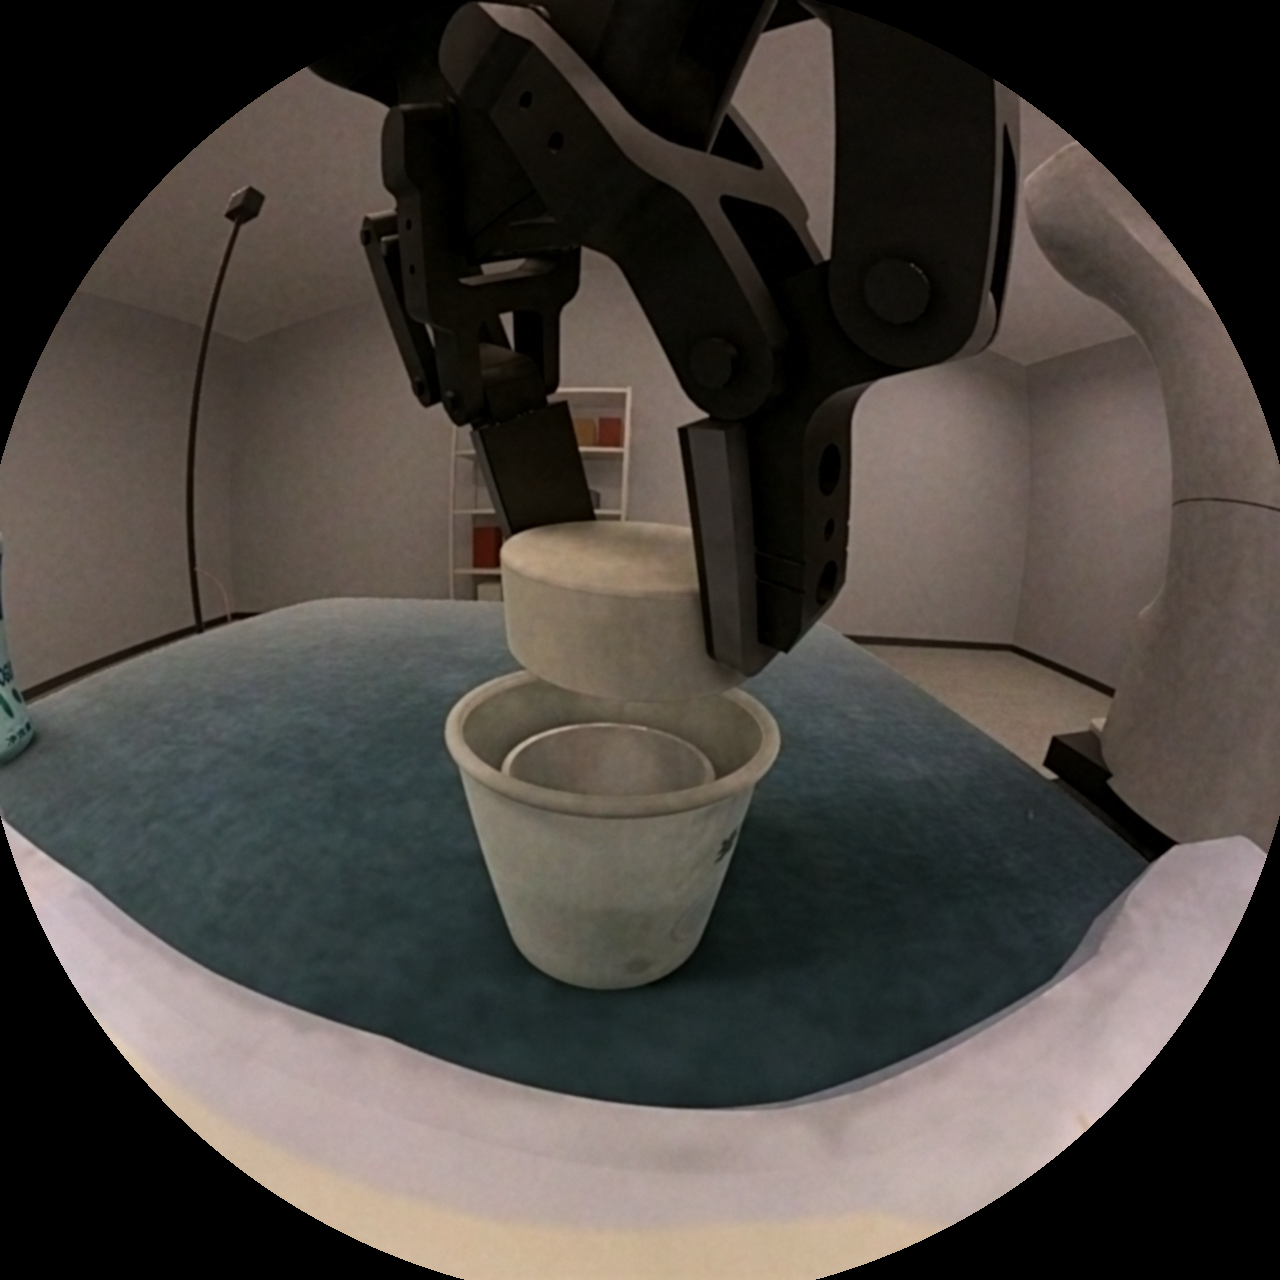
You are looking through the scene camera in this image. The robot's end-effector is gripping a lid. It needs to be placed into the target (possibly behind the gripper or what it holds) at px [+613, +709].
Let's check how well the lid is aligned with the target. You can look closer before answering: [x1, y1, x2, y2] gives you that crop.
[370, 230, 1020, 880]
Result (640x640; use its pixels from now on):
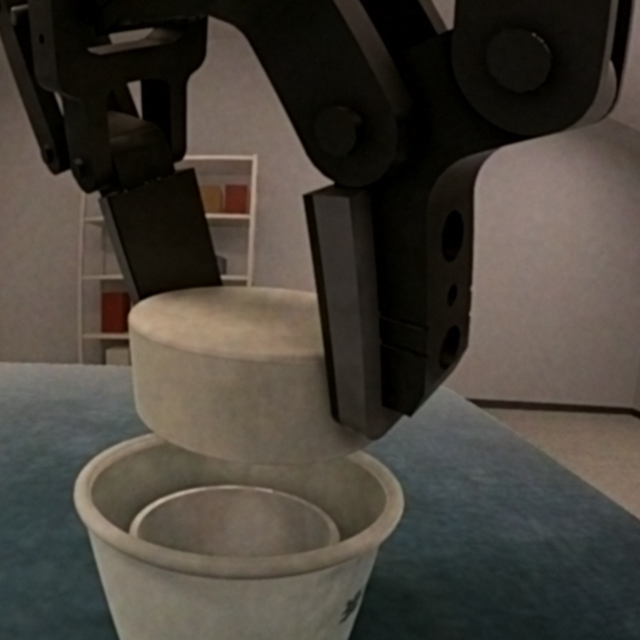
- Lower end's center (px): (262, 398)

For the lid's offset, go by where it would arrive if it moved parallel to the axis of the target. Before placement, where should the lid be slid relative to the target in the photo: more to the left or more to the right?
It should be slid more to the left.

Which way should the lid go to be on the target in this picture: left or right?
left
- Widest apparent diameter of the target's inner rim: 300 px
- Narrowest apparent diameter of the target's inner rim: 128 px

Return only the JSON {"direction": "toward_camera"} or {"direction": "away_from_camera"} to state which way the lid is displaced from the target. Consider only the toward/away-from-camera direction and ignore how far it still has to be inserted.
{"direction": "toward_camera"}

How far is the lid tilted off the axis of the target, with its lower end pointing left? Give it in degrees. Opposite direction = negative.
1
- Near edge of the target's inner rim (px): (232, 556)
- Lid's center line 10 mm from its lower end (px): (265, 353)
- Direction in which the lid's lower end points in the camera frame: [-0.07, 0.91, 0.41]

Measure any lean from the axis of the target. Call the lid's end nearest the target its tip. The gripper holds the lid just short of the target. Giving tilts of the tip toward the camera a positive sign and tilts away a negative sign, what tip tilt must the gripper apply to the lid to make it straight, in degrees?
+10°
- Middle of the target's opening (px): (239, 472)
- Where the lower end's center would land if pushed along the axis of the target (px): (259, 475)
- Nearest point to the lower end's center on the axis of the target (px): (241, 396)
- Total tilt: 10°
